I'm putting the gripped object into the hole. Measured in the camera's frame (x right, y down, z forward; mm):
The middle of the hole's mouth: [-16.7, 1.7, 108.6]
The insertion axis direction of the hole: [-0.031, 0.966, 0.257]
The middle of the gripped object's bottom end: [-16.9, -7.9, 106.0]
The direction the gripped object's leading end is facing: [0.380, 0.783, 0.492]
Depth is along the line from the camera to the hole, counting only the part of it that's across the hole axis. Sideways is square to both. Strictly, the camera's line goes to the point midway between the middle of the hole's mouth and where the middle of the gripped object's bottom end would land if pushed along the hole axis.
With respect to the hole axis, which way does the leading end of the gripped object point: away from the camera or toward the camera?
Away
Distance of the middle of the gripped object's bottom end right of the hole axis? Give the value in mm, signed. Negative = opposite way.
-0.6
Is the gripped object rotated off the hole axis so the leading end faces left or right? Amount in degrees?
Right, 26°
